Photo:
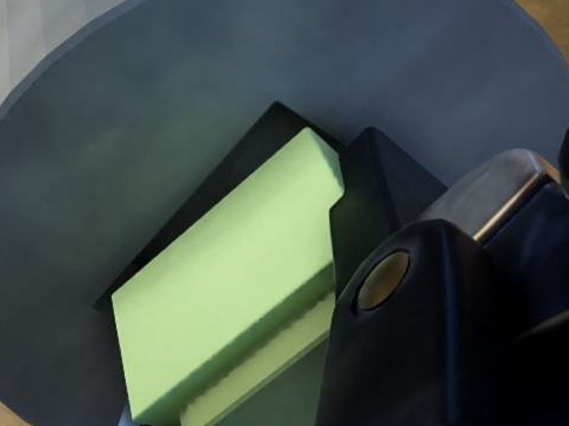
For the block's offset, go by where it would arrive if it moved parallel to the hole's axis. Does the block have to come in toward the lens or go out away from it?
out

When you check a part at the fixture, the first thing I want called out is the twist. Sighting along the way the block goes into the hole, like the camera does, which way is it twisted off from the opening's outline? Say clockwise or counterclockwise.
clockwise

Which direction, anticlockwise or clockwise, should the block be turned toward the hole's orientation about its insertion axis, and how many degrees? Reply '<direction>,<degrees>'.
anticlockwise,8

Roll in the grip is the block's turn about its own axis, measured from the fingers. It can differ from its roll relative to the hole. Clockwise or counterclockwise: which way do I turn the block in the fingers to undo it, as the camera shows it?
counterclockwise
